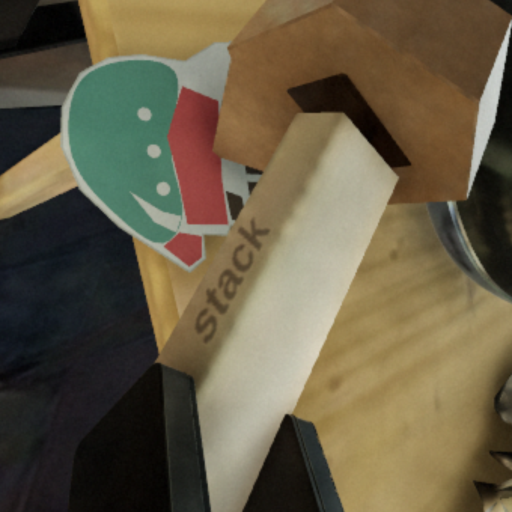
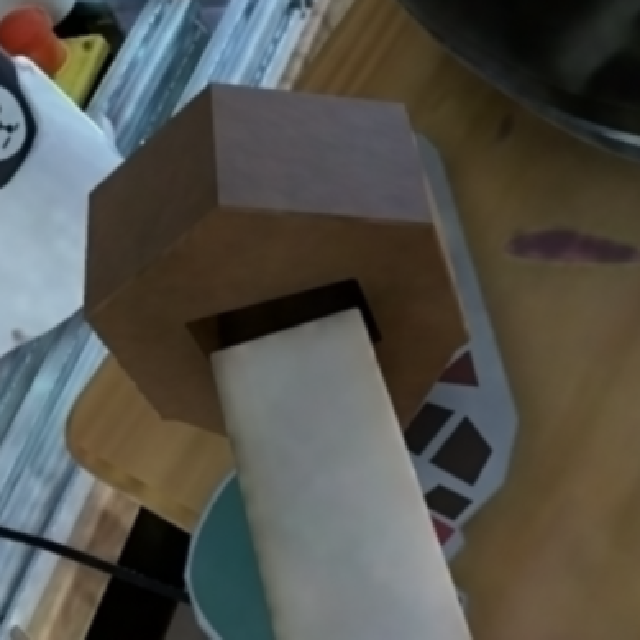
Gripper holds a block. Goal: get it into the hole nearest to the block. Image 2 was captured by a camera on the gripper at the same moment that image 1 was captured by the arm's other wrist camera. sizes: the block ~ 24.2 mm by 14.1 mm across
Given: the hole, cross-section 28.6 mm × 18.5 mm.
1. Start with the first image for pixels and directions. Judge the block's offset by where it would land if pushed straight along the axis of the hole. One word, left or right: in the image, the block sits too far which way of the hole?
right
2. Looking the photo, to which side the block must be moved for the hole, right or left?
Left
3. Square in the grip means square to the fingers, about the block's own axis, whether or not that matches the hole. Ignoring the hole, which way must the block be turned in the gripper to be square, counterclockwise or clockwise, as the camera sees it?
It must be turned counterclockwise in the gripper.
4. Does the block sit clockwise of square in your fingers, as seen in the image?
Yes
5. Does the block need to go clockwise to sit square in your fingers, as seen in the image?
No
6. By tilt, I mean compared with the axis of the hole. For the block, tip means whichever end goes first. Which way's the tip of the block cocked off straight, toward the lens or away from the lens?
Toward
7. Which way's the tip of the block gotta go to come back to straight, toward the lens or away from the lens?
Away
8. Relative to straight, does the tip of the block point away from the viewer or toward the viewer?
toward
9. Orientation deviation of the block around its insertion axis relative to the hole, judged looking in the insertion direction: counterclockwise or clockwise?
clockwise
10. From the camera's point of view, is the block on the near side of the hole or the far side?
The near side.
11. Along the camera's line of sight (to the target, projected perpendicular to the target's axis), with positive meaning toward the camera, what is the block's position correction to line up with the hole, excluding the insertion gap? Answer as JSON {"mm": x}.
{"mm": -1}
